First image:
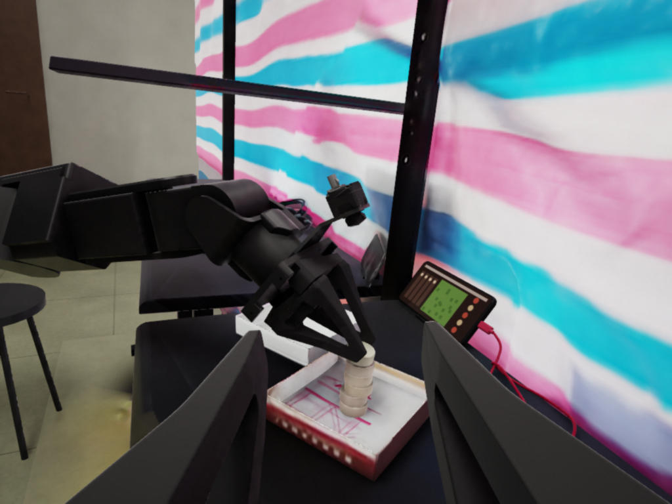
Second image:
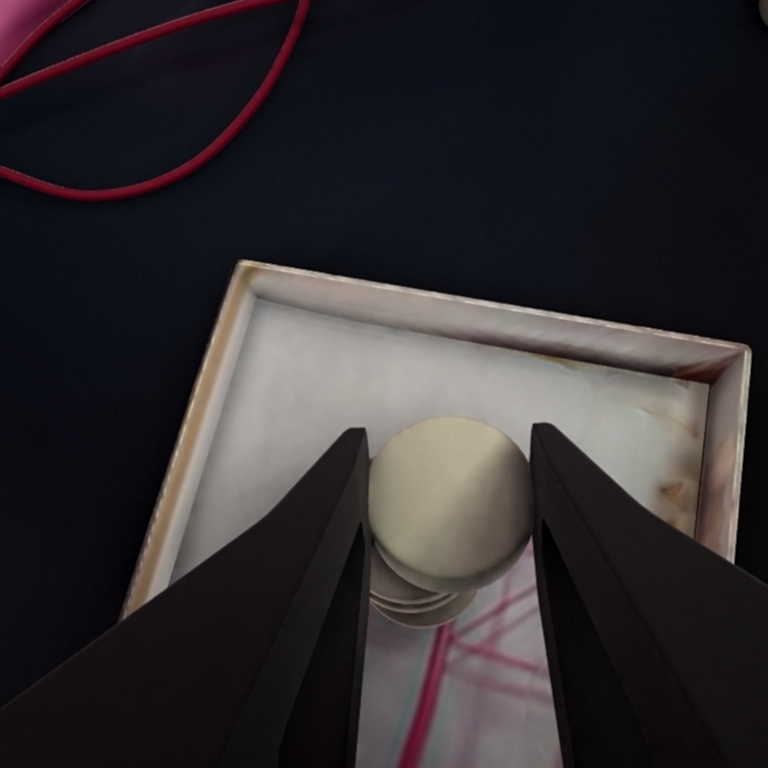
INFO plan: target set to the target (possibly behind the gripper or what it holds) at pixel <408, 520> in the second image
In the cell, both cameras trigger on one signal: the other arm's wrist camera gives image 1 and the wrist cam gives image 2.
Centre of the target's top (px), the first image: [360, 360]
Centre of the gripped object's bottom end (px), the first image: [358, 358]
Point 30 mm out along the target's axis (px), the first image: [363, 330]
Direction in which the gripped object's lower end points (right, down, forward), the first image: [-0.23, 0.91, 0.33]
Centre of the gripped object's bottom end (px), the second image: [450, 514]
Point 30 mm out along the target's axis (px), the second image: [395, 483]
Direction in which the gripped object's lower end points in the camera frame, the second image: [0.08, 0.48, 0.87]
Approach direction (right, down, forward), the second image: [0.09, 0.33, 0.94]
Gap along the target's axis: 6.0 mm
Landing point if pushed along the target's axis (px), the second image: [450, 520]
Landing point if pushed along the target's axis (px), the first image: [357, 363]
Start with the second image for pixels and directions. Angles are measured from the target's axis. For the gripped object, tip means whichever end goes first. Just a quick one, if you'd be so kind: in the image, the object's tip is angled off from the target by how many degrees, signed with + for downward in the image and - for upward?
+10°
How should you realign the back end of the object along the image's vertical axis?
Tilt it down
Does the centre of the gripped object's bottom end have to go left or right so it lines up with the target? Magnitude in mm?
Left, 7.2 mm
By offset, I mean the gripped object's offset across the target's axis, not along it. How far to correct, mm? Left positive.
7.2 mm
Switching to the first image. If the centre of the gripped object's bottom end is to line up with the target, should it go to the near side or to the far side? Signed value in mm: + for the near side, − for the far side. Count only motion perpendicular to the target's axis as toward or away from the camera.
-6.9
